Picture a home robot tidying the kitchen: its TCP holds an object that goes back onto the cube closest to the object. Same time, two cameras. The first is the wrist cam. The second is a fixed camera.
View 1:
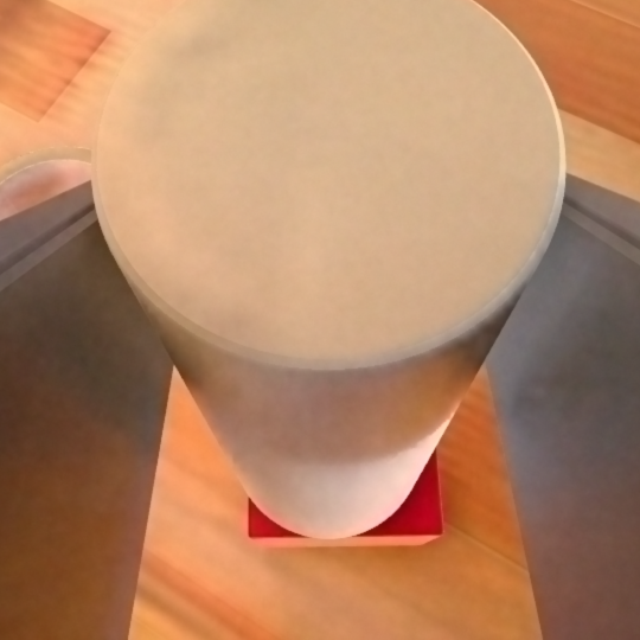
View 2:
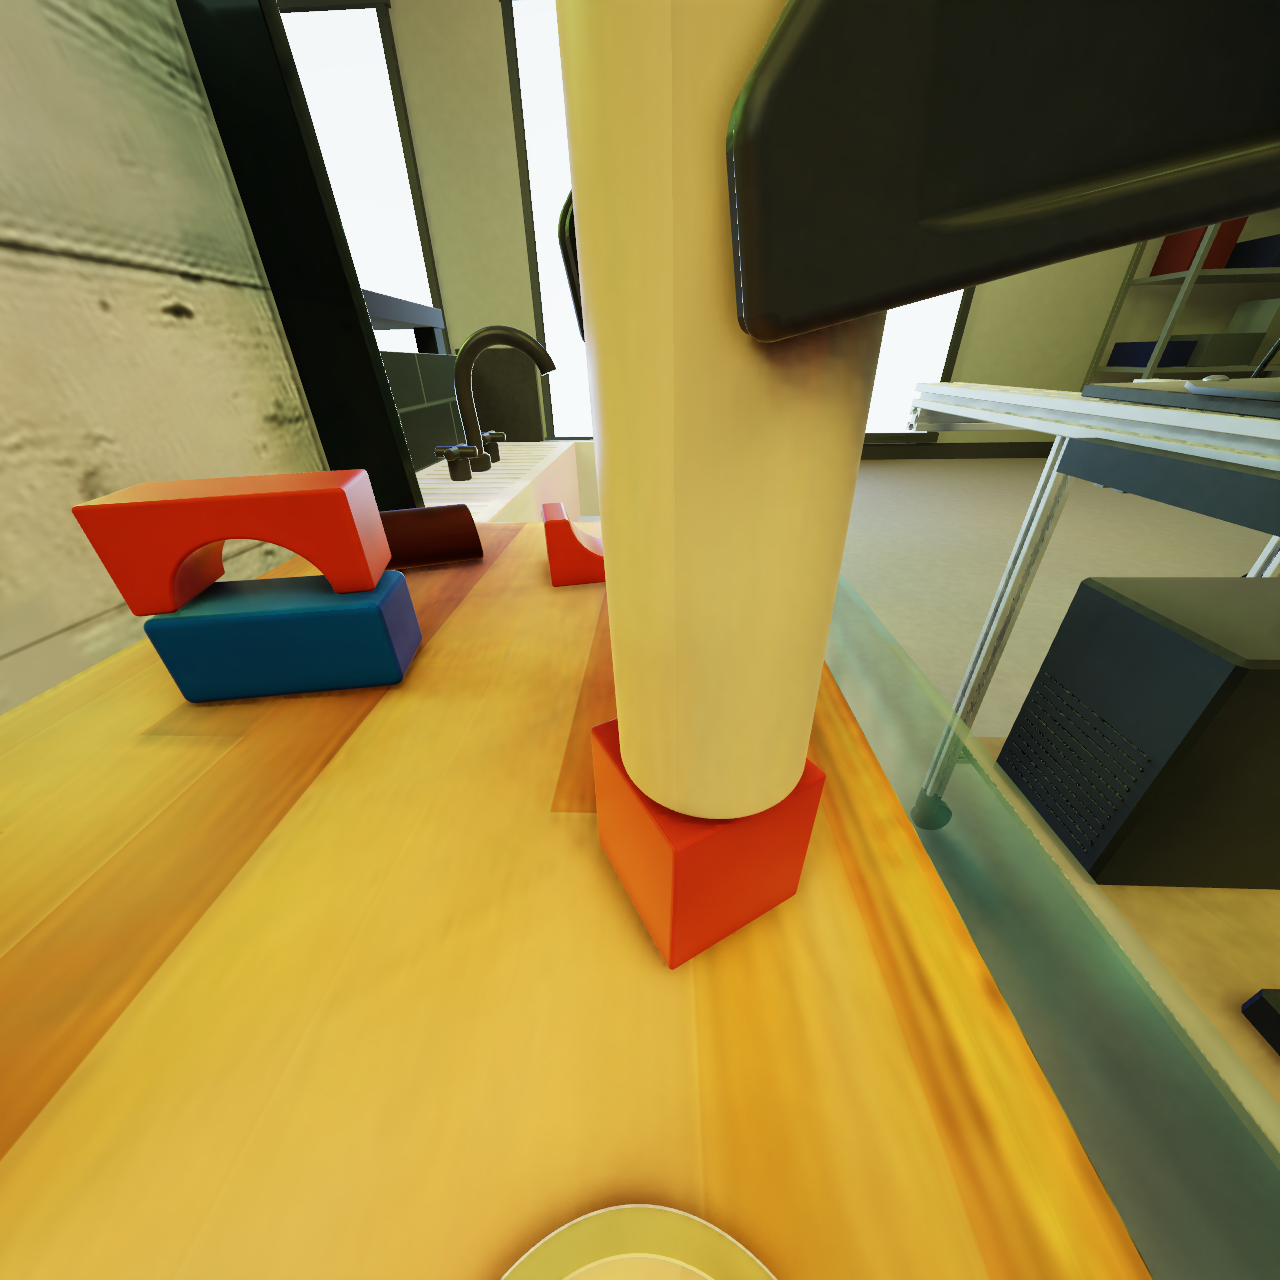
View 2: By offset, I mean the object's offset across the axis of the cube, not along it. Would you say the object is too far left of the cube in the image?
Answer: No
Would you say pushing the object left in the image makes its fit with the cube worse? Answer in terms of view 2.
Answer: No
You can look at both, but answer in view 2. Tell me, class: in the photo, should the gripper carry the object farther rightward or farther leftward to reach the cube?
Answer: It should carry it farther leftward.
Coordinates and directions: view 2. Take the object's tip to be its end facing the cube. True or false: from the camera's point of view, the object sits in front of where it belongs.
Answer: True
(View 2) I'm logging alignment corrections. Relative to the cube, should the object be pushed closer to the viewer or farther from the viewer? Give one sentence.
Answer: It should be pushed farther from the viewer.
